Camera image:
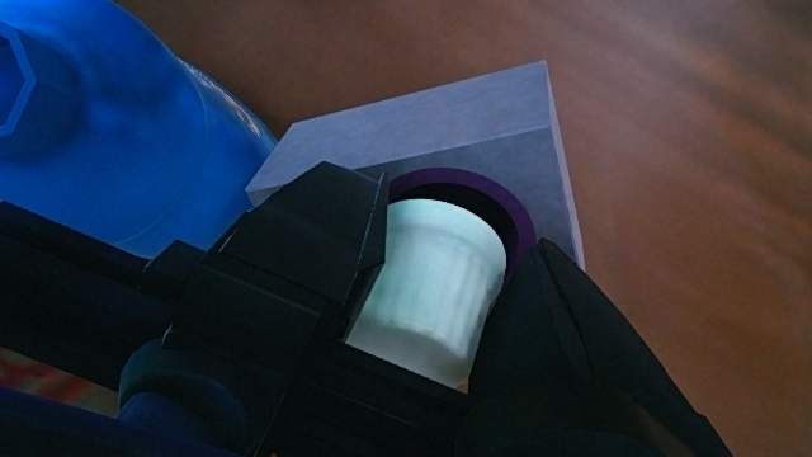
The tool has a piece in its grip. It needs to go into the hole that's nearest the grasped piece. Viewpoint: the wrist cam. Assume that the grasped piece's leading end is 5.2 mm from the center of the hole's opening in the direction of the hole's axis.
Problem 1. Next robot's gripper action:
Swing the piece's rear end 3 degrees right and 11 degrees towards the camera, pivoting on its leading end. Shift the piece 2 mm right and 3 mm away from the camera. Then slide it straight in.
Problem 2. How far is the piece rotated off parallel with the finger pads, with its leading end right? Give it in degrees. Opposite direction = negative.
0
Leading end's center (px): [435, 248]
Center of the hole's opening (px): [446, 243]
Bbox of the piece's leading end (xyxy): [366, 195, 506, 292]
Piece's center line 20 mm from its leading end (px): [409, 341]
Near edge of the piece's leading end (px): [443, 198]
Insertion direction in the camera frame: [0.17, -0.58, 0.80]
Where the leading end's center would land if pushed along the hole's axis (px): [438, 231]
